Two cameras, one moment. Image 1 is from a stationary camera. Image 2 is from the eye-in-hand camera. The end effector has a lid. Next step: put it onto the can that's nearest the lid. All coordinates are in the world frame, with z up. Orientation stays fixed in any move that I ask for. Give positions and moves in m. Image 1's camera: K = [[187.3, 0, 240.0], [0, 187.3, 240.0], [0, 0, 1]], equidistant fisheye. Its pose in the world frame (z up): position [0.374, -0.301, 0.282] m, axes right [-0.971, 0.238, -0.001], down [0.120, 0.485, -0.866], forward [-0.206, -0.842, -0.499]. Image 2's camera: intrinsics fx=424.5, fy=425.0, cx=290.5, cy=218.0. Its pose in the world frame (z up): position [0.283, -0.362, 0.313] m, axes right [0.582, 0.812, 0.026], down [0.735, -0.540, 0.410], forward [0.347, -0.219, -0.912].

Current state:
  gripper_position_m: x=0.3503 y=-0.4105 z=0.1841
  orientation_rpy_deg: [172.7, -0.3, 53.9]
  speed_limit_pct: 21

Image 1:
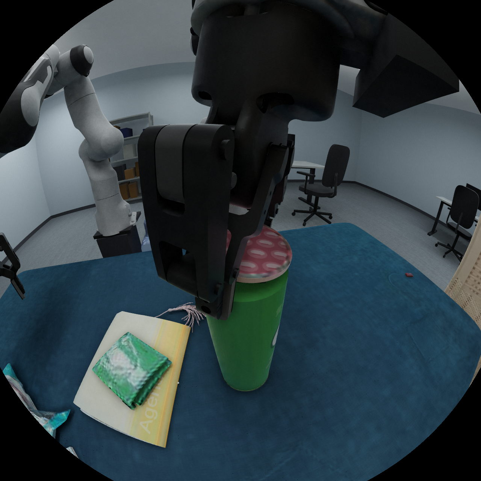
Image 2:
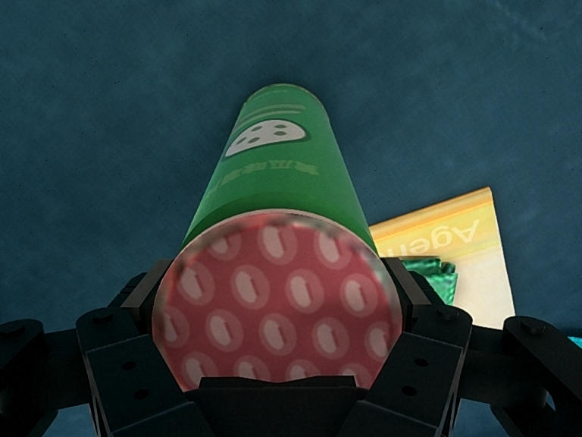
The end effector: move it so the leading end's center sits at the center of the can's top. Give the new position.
x=0.3500 y=-0.4100 z=0.1656
